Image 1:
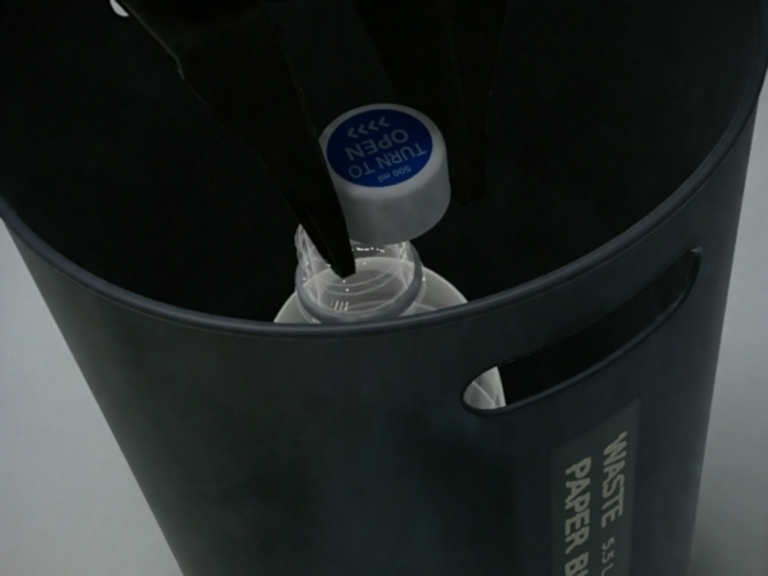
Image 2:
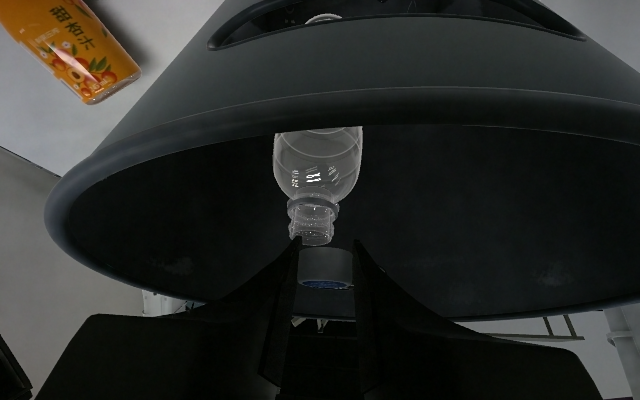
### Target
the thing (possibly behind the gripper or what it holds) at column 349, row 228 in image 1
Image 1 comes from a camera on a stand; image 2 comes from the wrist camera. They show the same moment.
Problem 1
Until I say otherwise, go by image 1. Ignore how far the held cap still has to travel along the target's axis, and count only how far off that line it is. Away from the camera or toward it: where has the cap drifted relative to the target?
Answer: Away from it
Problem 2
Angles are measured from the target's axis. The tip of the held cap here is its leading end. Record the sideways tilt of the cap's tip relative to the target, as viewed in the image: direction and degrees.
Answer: Left, 2°
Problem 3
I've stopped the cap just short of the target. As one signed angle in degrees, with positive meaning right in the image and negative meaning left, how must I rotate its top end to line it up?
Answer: -2°
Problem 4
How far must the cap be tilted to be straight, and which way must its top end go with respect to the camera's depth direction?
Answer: 4 degrees, top end away from the camera
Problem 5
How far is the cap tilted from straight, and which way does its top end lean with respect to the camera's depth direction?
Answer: 4 degrees, top end toward the camera
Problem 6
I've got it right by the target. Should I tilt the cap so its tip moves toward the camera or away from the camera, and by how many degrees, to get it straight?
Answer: Tip toward the camera, 4°
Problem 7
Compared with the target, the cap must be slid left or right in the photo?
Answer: Left
